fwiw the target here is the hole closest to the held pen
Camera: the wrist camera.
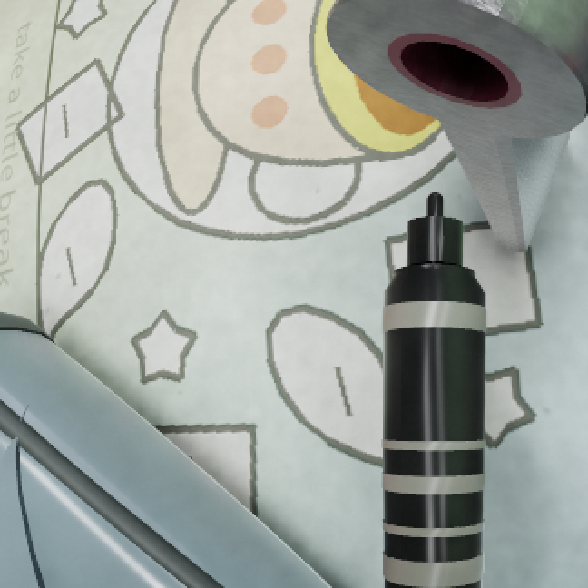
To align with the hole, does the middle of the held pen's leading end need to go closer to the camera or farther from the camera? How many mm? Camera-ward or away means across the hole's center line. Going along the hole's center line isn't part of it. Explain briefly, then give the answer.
Leading end at (435, 192), hole at (454, 72)
Gap along the axis ≈ 13.1 mm
Pushed straight in, it lands at (471, 105)
Its miss has a component of 24.9 px farther from the camera
Scale that way ≈ 3.36 px/mm
Offset = 24.9 / 3.36 = 7.4 mm
Answer: 7.4 mm closer
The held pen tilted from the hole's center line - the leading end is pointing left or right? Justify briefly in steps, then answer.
Leading end at (435, 192)
30 mm back along its center line: (433, 430)
If it were straight, that would be at (351, 416)
The difference has a component of 81.7 px right
At about 8.16 px/mm, that's 81.7 / 8.16 = 10.0 mm
Its back end leans asin(10.0 / 30) = 19° that way, so its leading end points left
Answer: left
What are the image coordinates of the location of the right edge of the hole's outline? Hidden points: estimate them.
(507, 93)
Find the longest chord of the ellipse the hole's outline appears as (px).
113
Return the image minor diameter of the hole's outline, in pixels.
48
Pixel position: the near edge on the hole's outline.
(463, 48)
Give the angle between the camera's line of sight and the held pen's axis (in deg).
72
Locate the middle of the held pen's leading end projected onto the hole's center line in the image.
(414, 164)
